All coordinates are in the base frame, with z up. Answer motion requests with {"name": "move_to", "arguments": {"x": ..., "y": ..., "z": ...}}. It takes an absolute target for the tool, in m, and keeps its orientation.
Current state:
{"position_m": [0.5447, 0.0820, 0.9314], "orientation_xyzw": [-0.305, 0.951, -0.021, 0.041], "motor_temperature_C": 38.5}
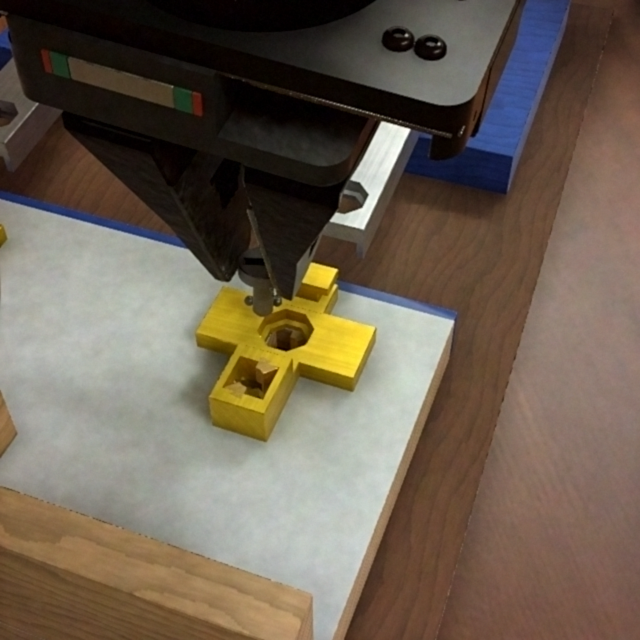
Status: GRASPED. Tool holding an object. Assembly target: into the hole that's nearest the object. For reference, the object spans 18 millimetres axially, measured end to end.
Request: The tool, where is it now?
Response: [0.5447, 0.0820, 0.9314]
